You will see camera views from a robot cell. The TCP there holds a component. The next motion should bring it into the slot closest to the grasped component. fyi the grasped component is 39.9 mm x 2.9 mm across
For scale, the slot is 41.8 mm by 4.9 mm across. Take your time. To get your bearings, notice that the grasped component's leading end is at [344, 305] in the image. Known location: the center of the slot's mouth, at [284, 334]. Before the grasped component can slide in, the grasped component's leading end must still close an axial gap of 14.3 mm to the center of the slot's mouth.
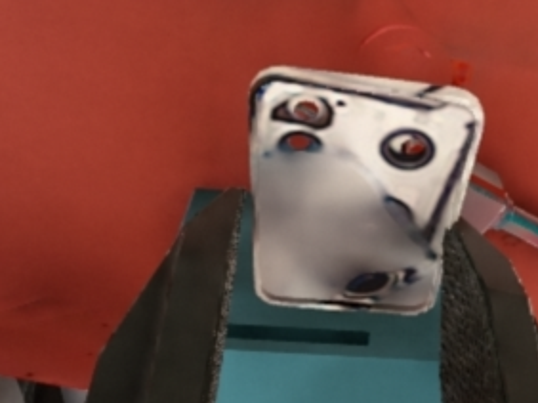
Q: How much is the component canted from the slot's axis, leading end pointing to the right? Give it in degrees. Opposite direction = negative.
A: 0

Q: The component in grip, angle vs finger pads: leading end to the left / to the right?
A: right

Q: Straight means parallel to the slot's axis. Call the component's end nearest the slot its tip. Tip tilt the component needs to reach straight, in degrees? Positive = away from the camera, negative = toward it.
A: -12°

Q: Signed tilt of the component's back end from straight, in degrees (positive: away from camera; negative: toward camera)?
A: -12°

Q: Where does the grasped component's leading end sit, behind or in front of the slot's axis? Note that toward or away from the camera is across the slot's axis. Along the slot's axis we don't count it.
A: in front

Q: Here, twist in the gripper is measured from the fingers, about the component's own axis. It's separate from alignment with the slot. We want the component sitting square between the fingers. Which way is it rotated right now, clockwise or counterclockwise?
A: Right now it's rotated clockwise, by 3°.

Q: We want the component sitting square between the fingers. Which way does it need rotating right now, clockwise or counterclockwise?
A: It needs rotating counterclockwise, by 3°.
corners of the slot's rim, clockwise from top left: [198, 321], [370, 331], [370, 346], [194, 336]
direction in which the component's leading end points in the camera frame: [-0.13, 0.69, 0.71]
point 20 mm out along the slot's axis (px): [287, 271]
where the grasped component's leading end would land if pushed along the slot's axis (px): [339, 349]
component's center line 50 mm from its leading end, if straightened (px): [367, 108]
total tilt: 12°
